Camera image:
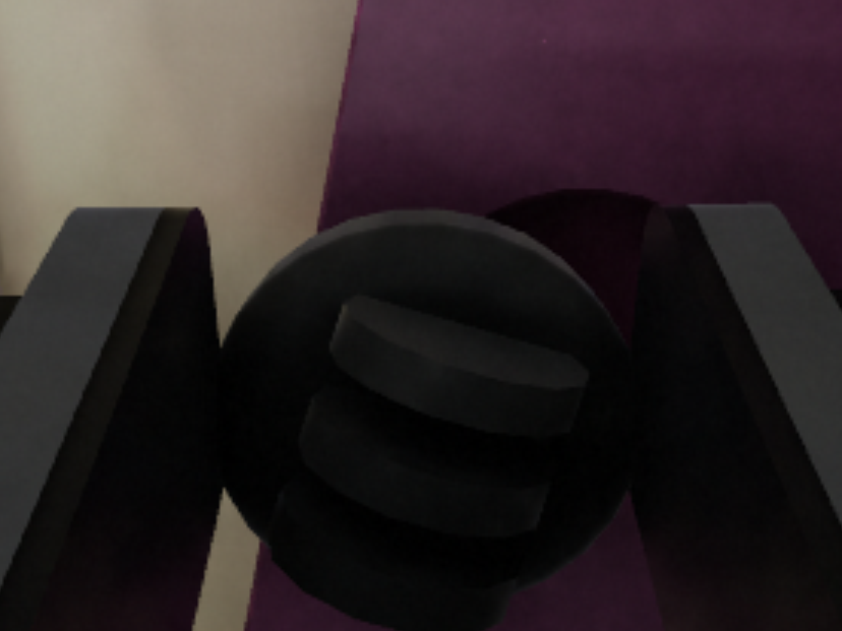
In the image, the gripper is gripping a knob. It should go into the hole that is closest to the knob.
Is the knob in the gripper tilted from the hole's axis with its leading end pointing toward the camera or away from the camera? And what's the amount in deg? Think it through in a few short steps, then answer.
If it were straight, the knob would be seen about 22° from end-on
It's seen about 17° from end-on
Its rear end leans 22 - 17 = 5° toward the camera, so its leading end points away from the camera
=> 5° away
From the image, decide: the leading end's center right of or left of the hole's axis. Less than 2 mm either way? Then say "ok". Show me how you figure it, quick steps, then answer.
Leading end at [425, 382], hole at [586, 346]
Gap along the axis ≈ 12.6 mm
Pushed straight in, it lands at [426, 323]
Its miss has a component of 152.4 px left
Scale that way ≈ 11.86 px/mm
Offset = 152.4 / 11.86 = 12.8 mm
=> Left
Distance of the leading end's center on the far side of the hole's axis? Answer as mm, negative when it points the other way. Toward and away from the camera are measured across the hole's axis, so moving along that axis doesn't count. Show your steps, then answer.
Leading end at [425, 382], hole at [586, 346]
Gap along the axis ≈ 12.6 mm
Pushed straight in, it lands at [426, 323]
Its miss has a component of 54.0 px toward the camera
Scale that way ≈ 11.31 px/mm
Offset = 54.0 / 11.31 = 4.8 mm
=> -4.8
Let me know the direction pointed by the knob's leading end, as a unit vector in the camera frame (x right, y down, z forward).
[-0.03, -0.08, 1.00]
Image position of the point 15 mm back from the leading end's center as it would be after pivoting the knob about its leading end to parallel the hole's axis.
[425, 481]
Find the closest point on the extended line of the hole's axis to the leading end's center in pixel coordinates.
[611, 407]
